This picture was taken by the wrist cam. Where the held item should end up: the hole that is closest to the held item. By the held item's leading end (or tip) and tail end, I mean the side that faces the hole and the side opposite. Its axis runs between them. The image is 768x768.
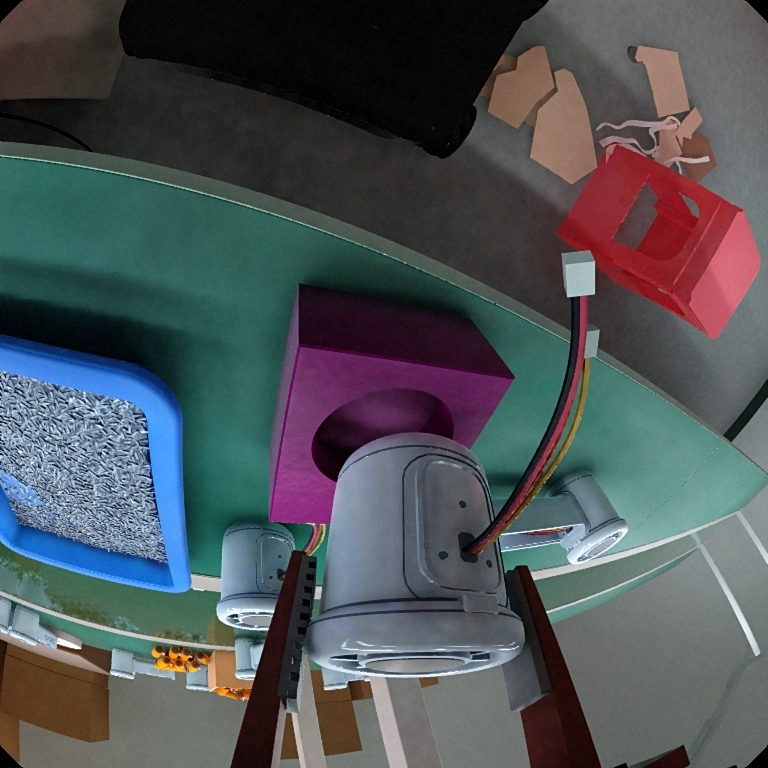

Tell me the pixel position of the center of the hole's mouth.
[384, 445]

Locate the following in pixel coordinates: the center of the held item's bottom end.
[411, 478]

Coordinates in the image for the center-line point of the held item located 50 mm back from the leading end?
[414, 619]

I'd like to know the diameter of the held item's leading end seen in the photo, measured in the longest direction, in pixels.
138 px

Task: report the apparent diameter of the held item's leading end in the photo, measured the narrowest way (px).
85 px

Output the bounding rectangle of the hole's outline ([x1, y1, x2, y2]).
[311, 388, 453, 488]

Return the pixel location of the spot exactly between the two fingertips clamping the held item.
[410, 584]

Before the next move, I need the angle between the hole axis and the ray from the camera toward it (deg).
50 degrees

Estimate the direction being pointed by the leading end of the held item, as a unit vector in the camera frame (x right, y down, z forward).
[0.03, -0.60, 0.80]

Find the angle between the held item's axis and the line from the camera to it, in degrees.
52 degrees

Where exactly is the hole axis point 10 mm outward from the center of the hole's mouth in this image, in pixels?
[390, 467]

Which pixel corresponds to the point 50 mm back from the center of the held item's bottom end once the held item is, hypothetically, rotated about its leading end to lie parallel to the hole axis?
[454, 615]

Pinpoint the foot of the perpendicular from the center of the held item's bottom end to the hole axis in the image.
[392, 473]

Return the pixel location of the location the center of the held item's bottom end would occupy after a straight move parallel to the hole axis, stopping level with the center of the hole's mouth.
[403, 451]

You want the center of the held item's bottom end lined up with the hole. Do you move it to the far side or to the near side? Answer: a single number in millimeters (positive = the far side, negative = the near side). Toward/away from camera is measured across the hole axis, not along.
-6.4

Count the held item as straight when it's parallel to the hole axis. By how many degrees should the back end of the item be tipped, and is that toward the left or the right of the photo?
12°, toward the right.

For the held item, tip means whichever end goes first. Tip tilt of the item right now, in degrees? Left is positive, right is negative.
-12°

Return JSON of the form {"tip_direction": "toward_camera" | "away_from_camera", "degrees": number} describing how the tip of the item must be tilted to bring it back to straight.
{"tip_direction": "toward_camera", "degrees": 5}

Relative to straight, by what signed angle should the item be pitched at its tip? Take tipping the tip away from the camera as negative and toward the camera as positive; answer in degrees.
+5°
